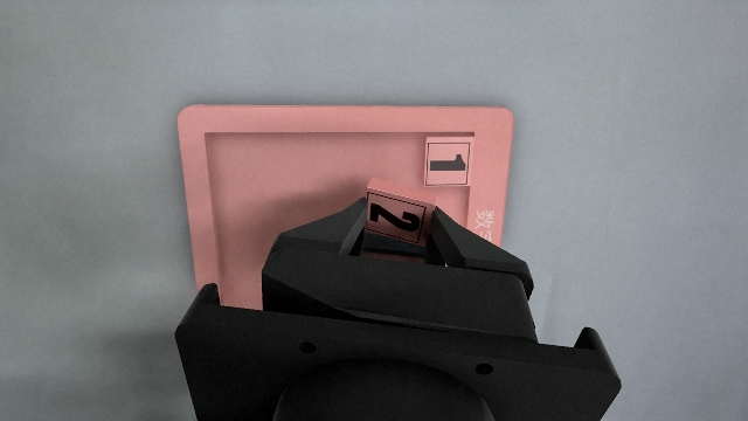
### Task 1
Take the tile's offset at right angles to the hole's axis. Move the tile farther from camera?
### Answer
No
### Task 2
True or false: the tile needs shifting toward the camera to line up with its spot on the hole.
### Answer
True
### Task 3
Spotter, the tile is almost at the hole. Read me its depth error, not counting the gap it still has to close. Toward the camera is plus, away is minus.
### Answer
-2.1 mm
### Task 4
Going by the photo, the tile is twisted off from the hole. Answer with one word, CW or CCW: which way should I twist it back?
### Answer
CCW
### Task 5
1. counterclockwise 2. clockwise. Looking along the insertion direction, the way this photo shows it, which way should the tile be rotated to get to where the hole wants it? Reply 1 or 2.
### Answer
1
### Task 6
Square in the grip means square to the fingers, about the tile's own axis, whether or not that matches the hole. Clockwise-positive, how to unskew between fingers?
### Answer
-11°
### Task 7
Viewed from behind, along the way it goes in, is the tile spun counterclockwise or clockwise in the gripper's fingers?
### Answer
clockwise
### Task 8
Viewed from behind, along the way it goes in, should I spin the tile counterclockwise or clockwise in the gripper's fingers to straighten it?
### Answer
counterclockwise
